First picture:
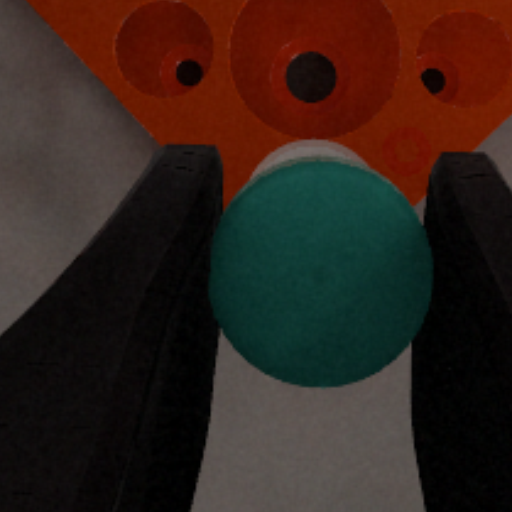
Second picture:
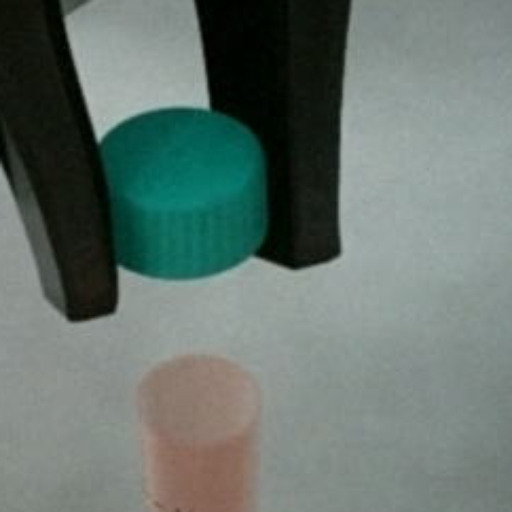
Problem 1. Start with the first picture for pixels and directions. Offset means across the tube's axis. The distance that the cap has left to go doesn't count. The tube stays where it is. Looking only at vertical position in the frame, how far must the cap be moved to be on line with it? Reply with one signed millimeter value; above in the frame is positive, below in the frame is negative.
+4.6 mm

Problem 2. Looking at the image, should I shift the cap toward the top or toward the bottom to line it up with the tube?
Shift it toward the top of the image.

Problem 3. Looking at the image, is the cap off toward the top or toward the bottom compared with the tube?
It's off toward the bottom of the image.
